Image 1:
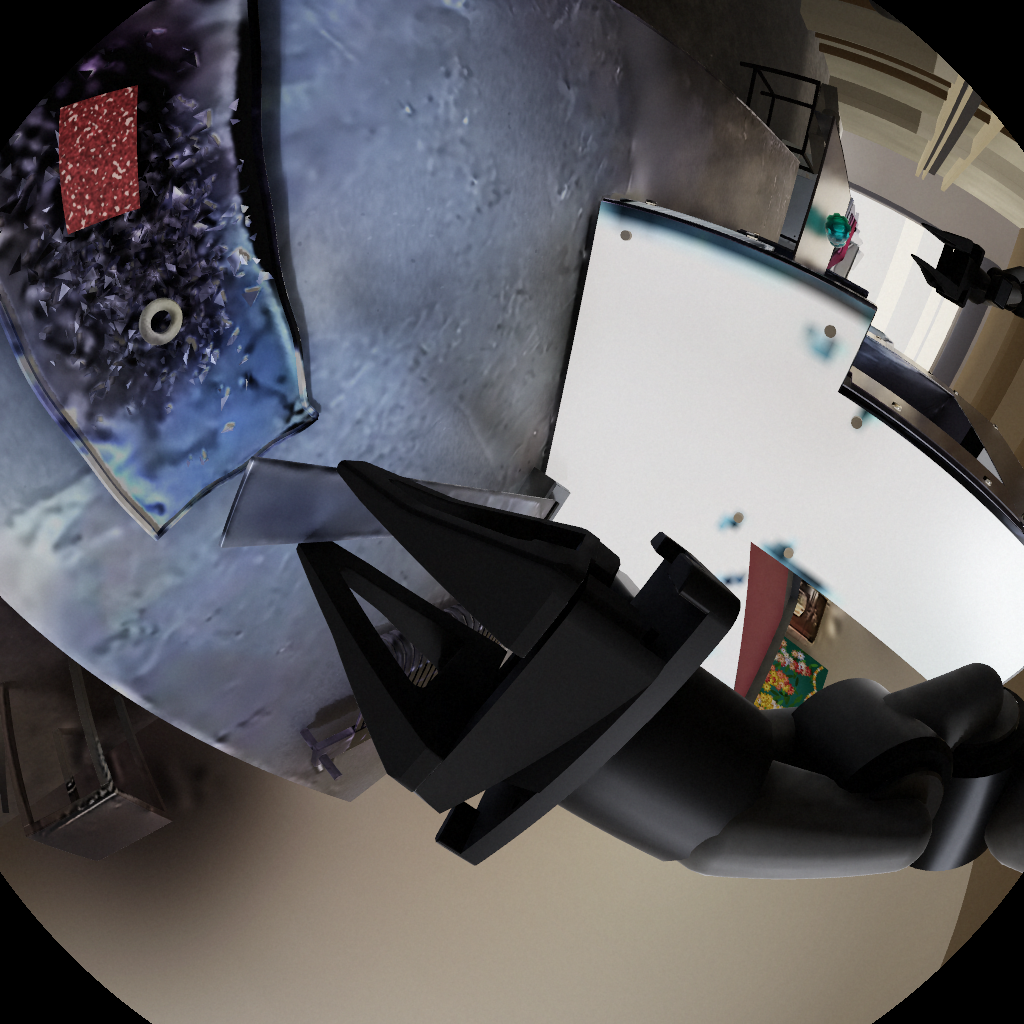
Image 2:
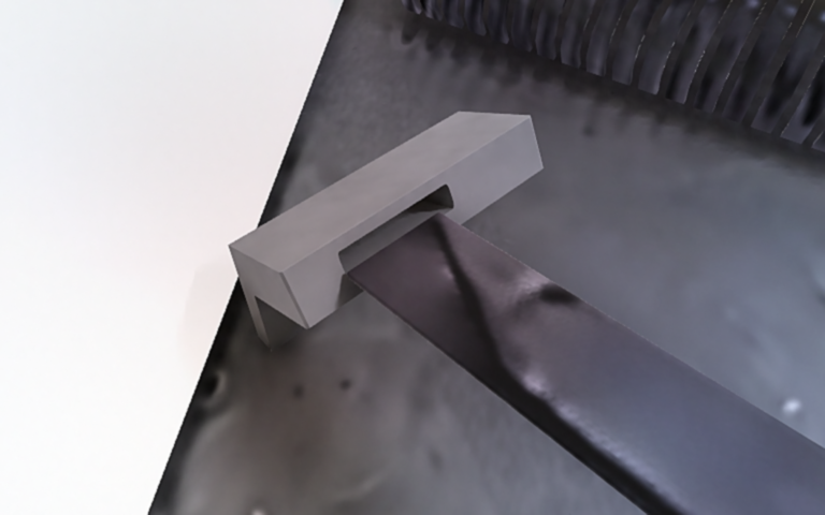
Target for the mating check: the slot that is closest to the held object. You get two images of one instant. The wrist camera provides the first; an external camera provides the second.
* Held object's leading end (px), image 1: (546, 512)
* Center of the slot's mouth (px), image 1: (546, 516)
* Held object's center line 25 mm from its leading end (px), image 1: (538, 512)
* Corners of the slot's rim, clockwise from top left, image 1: (553, 499), (559, 503), (540, 533), (533, 529)
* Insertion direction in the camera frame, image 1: [0.05, -0.16, 0.99]
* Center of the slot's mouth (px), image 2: (399, 228)
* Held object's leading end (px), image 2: (394, 242)
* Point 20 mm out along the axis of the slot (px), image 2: (457, 246)
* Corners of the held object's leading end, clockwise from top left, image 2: (347, 270), (437, 211), (437, 217), (348, 276)
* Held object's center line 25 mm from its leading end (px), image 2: (477, 300)
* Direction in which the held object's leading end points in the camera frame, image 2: [-0.67, -0.47, 0.58]
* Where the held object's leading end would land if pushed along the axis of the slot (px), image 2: (392, 242)
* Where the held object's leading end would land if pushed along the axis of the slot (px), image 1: (546, 512)
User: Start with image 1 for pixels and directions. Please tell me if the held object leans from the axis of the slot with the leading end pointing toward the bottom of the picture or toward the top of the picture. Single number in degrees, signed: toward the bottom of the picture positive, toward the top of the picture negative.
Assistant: 9
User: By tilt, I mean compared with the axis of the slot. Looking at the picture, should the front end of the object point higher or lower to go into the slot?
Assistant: higher
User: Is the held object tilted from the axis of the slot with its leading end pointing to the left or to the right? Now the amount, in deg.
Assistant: 17 degrees right
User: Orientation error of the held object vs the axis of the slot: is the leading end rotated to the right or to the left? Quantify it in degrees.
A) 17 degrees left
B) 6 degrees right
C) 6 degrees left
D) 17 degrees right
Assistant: D
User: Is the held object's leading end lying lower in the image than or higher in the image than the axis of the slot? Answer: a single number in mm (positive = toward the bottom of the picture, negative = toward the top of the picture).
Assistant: -3.3
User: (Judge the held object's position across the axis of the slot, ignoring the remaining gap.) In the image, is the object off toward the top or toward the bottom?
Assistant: Top
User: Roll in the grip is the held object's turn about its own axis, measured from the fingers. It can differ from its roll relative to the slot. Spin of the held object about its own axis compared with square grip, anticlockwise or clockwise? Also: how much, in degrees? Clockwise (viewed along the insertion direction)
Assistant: 1 degree anticlockwise
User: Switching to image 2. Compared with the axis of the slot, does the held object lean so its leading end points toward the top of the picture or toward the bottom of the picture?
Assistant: Up
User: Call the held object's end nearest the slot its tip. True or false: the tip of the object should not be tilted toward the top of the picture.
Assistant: True
